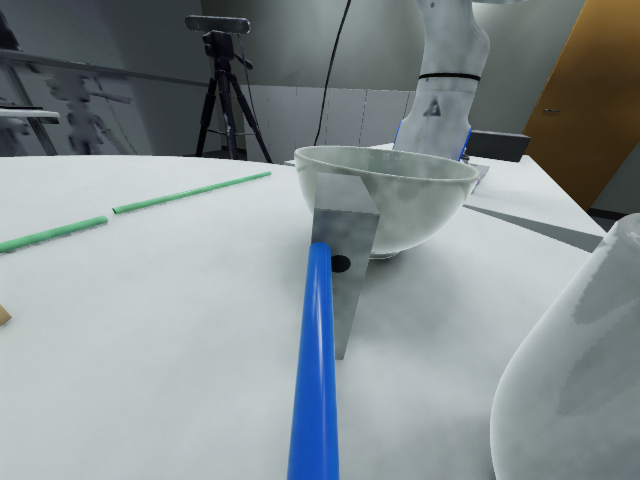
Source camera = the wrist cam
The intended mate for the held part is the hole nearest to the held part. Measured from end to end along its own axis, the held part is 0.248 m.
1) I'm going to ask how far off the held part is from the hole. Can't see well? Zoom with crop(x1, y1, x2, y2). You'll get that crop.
crop(250, 190, 390, 330)
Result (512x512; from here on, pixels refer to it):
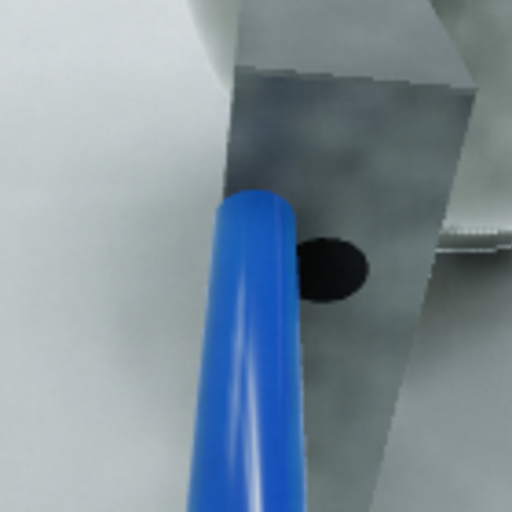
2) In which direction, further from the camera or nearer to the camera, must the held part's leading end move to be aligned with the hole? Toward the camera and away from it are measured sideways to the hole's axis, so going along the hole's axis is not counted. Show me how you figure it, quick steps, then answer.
Leading end at [254, 219], hole at [323, 271]
Gap along the axis ≈ 3.3 mm
Pushed straight in, it lands at [254, 202]
Its miss has a component of 71.3 px nearer to the camera
Scale that way ≈ 7.85 px/mm
Offset = 71.3 / 7.85 = 9.1 mm
Answer: Further
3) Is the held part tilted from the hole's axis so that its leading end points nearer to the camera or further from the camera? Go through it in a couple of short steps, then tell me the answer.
Leading end at [254, 219]
30 mm back along its center line: [242, 486]
If it were straight, that would be at [246, 462]
The difference has a component of 25.0 px further from the camera
At about 10.04 px/mm, that's 25.0 / 10.04 = 2.5 mm
Its back end leans asin(2.5 / 30) = 5° that way, so its leading end points nearer to the camera
Answer: Nearer
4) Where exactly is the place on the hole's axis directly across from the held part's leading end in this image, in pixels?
[325, 289]
